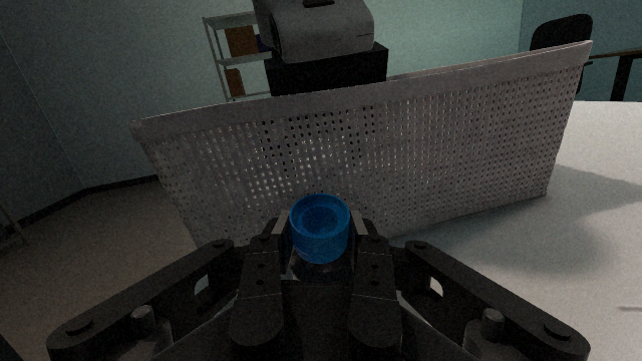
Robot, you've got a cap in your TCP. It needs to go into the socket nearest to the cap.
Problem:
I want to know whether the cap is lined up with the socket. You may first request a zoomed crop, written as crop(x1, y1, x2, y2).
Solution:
crop(240, 200, 370, 330)
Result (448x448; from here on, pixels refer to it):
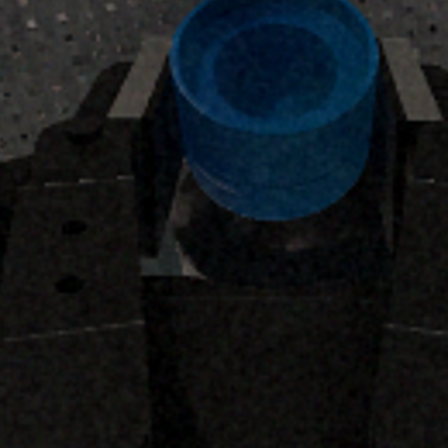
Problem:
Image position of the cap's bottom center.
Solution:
(278, 142)
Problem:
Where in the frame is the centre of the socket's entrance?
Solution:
(318, 184)
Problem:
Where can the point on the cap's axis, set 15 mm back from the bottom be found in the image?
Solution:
(276, 87)
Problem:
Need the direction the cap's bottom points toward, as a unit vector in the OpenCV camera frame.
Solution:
[0.02, 0.77, 0.63]
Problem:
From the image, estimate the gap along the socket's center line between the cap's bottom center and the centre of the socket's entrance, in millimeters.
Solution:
13.3
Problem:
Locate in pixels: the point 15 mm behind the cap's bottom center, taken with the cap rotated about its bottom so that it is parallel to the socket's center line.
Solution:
(263, 70)
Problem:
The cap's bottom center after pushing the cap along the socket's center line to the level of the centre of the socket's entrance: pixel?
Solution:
(290, 202)
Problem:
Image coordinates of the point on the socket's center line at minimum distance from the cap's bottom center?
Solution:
(307, 125)
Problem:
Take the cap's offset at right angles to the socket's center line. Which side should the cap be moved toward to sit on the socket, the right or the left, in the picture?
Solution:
right
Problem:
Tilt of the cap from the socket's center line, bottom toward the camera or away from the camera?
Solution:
Away
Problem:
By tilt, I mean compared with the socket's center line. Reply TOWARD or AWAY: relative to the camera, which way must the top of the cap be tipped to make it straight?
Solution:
AWAY
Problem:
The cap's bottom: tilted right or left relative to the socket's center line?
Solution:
Left
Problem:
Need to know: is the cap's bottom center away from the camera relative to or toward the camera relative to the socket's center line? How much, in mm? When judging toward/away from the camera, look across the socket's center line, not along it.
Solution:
3.6 mm toward
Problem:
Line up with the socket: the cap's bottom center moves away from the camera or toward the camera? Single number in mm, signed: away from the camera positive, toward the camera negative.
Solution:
3.6
